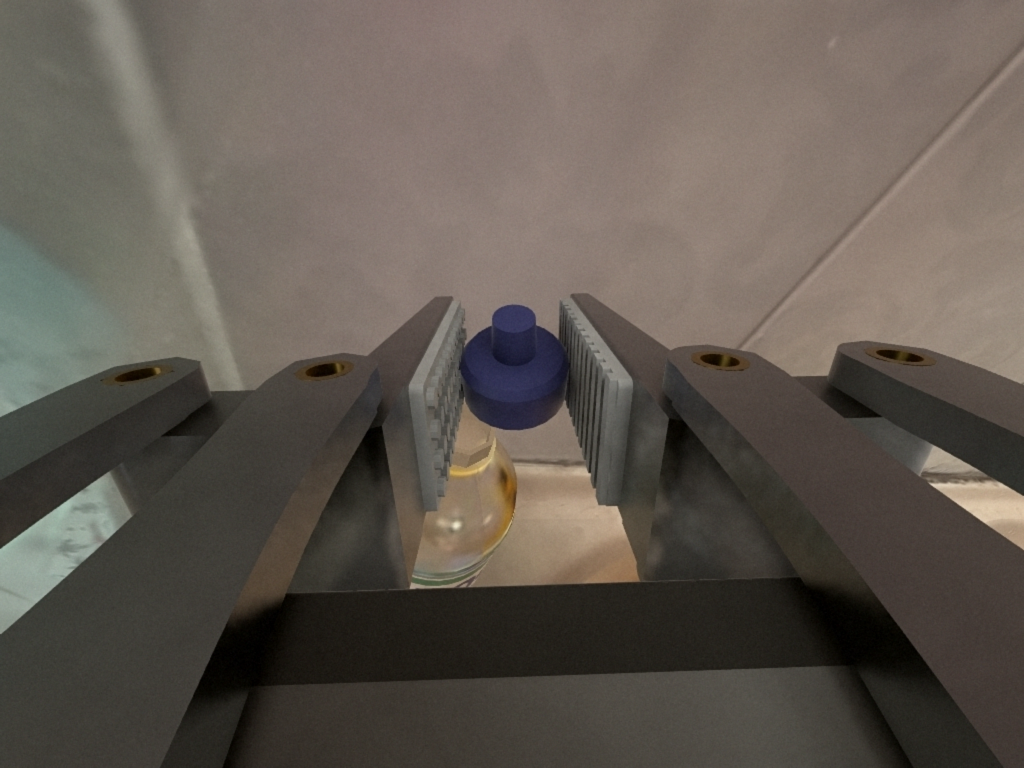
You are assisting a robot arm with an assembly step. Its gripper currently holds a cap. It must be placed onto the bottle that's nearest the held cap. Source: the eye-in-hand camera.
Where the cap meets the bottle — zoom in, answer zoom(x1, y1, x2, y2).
zoom(330, 250, 590, 510)
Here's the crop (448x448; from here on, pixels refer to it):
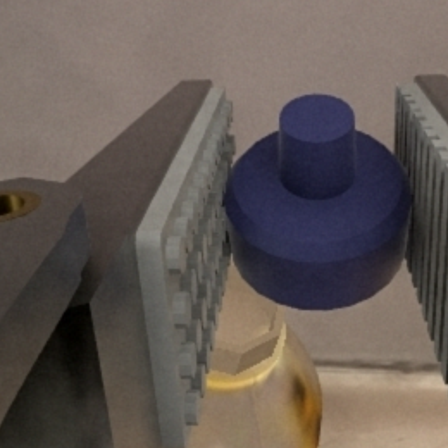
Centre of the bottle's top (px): (231, 302)
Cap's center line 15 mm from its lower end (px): (317, 160)
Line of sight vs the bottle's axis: 36.6 degrees
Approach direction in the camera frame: [-0.25, 0.65, 0.71]
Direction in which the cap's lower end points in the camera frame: [0.01, 0.66, 0.75]
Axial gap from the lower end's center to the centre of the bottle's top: 23 mm
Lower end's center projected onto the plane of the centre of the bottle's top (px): (282, 327)
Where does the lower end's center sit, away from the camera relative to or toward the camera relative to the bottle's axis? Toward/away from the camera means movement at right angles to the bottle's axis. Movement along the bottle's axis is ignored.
Toward
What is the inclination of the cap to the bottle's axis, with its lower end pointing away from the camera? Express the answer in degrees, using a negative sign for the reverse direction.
4.2
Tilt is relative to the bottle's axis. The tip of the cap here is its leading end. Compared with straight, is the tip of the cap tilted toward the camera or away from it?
The tip is tilted 4.2° away from the camera.
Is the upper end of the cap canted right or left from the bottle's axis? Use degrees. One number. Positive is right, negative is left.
-14.9
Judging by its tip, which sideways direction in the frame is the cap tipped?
Right
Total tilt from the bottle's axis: 15.5 degrees
